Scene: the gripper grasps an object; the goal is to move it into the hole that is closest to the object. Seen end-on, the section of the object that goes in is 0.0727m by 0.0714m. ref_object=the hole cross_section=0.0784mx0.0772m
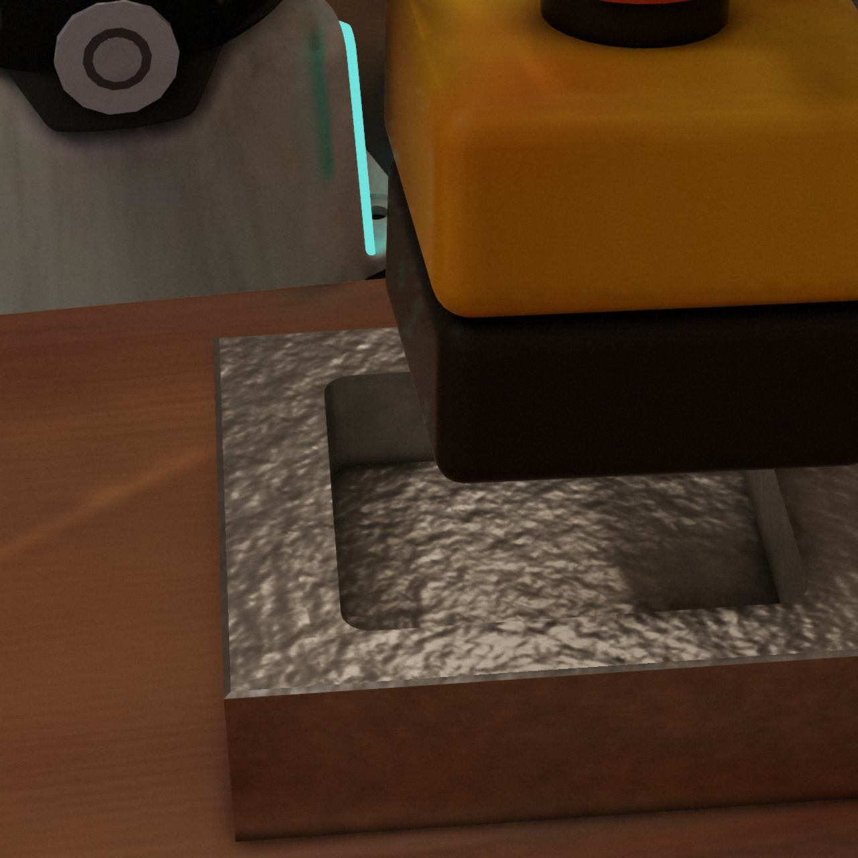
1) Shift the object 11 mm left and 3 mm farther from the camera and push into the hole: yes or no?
No. Swing the object's back end 3.0° left and 5.1° closer to the camera, pivoting on its lower end. Turn it 3.7° clockwise, as seen from its back end. Then make that move, and slide it straight in.

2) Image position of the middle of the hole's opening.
(553, 482)

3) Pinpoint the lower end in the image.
(617, 376)

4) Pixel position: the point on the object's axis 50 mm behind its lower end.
(638, 103)

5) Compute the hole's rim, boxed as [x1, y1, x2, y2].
[320, 351, 815, 632]

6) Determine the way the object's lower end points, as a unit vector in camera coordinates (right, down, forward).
[-0.03, 0.87, 0.49]

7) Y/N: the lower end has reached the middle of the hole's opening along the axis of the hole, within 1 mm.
No

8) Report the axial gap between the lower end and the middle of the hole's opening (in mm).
24 mm

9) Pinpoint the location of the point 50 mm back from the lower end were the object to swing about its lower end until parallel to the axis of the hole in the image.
(621, 115)

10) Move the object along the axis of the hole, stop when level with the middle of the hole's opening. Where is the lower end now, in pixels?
(615, 493)
